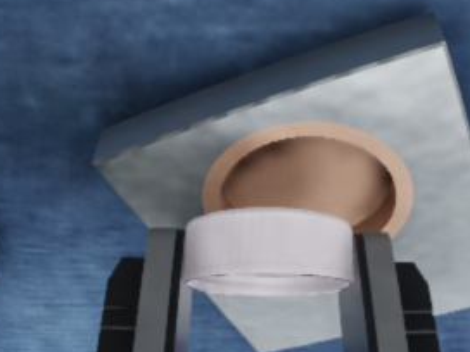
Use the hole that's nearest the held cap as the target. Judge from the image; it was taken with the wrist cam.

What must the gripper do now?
Tilt the held cap's rear end 29° to the near side, pivoting on its leading end. Move the held cap 7.9 mm right and 3.3 mm to the far side. Then guide it straight in.
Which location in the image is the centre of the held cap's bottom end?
[268, 226]
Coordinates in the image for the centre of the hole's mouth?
[308, 204]
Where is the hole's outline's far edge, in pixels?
[306, 259]
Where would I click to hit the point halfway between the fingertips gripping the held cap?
[268, 283]
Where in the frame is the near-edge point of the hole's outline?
[309, 136]
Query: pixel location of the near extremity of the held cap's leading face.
[265, 205]
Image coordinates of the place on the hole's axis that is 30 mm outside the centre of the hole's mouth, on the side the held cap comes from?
[312, 328]
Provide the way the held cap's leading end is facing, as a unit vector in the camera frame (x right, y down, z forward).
[0.01, -0.98, 0.19]
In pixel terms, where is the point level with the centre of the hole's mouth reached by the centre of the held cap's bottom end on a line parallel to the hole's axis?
[269, 193]
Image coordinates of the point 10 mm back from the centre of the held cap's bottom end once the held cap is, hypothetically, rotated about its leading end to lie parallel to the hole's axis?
[267, 267]
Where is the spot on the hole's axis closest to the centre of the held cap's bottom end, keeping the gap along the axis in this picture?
[309, 237]
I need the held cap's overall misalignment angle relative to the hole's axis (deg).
29°
